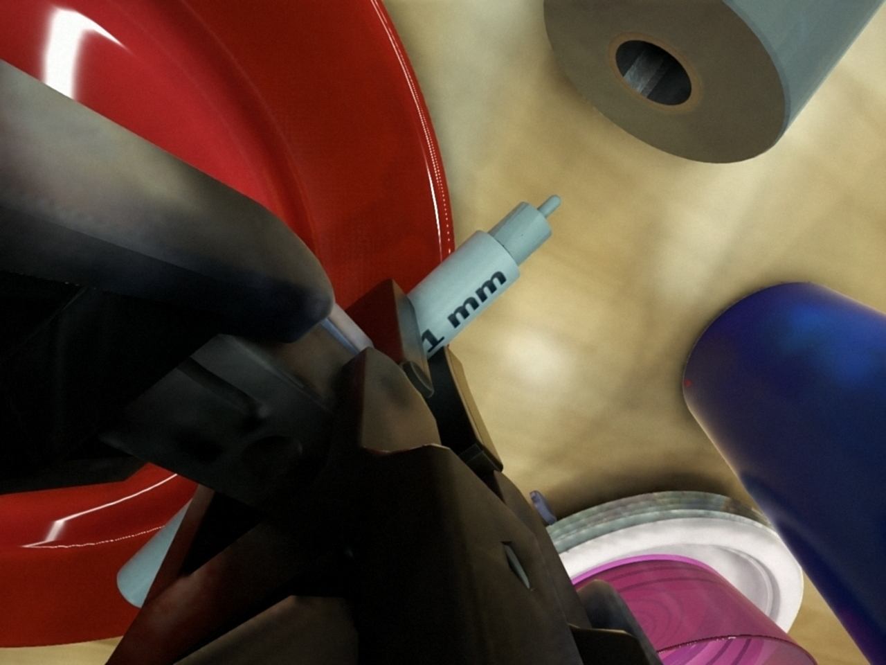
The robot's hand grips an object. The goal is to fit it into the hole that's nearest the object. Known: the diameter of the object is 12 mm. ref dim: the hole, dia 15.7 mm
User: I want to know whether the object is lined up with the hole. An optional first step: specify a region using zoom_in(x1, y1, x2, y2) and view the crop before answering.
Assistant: zoom_in(310, 0, 750, 440)
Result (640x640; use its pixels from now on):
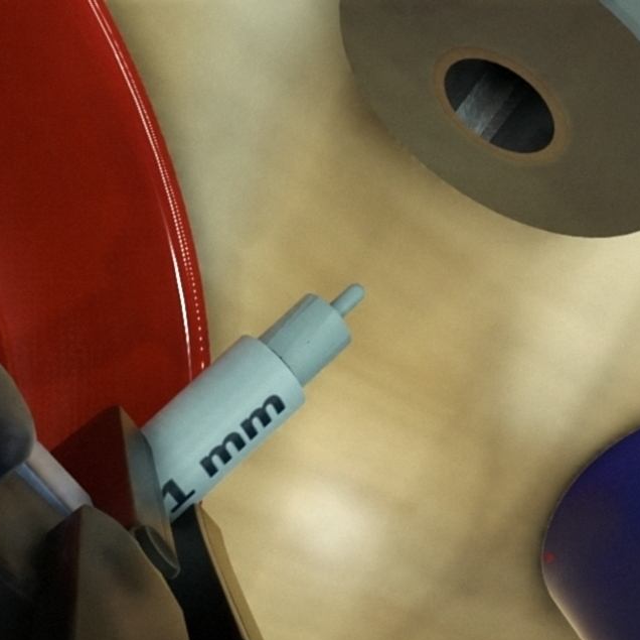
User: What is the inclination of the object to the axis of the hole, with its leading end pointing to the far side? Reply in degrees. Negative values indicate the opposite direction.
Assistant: 7
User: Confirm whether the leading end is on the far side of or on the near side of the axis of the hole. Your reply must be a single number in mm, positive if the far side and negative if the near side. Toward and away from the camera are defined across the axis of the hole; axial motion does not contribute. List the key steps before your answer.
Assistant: Leading end at (362, 286), hole at (497, 107)
Gap along the axis ≈ 26.2 mm
Pushed straight in, it lands at (482, 128)
Its miss has a component of 25.2 px to the far side
Scale that way ≈ 4.36 px/mm
Offset = 25.2 / 4.36 = 5.8 mm
Final answer: 5.8
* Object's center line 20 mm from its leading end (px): (253, 387)
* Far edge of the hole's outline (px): (477, 134)
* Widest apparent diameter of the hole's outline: 126 px
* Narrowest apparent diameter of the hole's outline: 72 px
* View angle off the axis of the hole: 60°
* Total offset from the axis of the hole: 5.8 mm
